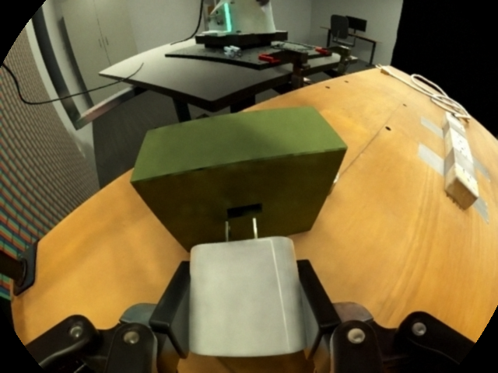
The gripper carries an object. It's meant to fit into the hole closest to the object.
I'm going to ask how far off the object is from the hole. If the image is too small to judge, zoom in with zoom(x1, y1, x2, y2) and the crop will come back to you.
zoom(150, 160, 330, 340)
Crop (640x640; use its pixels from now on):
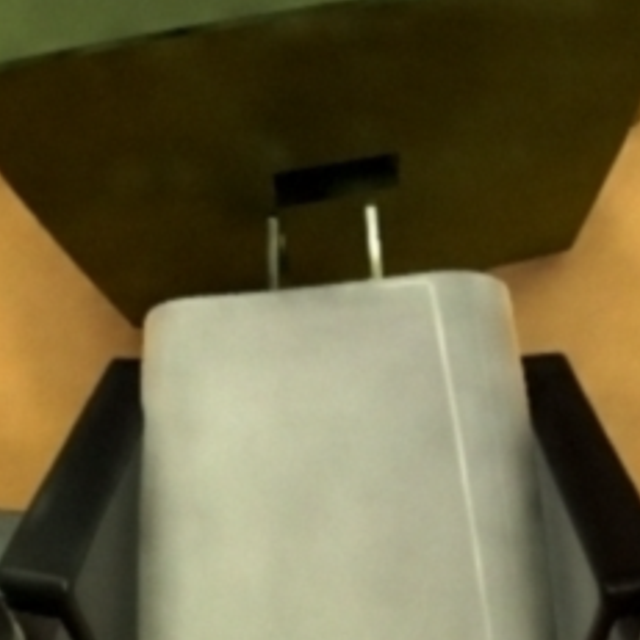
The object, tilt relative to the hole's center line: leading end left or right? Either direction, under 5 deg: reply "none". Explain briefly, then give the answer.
Leading end at [324, 211]
50 mm back along its center line: [348, 608]
If it were straight, that would be at [402, 602]
The difference has a component of 54.5 px left
At about 9.49 px/mm, that's 54.5 / 9.49 = 5.7 mm
Its back end leans asin(5.7 / 50) = 7° that way, so its leading end points right
So: right
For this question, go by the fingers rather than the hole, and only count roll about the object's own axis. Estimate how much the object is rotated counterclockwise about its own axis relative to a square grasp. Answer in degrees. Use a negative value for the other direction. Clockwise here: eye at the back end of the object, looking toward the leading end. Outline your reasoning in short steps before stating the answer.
Across its leading end, its midline runs from [272, 217] to [378, 204]
Square in the fingers, that would run from [271, 214] to [378, 207]
So it's rolled about 8° counterclockwise
So: 8
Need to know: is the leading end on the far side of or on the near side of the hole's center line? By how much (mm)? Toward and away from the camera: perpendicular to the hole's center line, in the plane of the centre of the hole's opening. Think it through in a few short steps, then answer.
Leading end at [324, 211], hole at [335, 181]
Gap along the axis ≈ 1.6 mm
Pushed straight in, it lands at [322, 201]
Its miss has a component of 17.1 px to the far side
Scale that way ≈ 3.92 px/mm
Offset = 17.1 / 3.92 = 4.4 mm
So: far side, 4.4 mm
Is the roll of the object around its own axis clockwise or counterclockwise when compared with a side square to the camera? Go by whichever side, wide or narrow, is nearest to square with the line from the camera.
counterclockwise
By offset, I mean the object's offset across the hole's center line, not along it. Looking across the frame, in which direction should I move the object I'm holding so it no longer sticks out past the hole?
To the right.
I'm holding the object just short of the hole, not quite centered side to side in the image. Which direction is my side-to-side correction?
Rightward.
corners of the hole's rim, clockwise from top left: [267, 174], [398, 151], [398, 187], [277, 208]
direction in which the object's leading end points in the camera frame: [-0.06, -0.78, 0.62]
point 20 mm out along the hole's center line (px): [365, 326]
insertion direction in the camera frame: [-0.18, -0.76, 0.63]
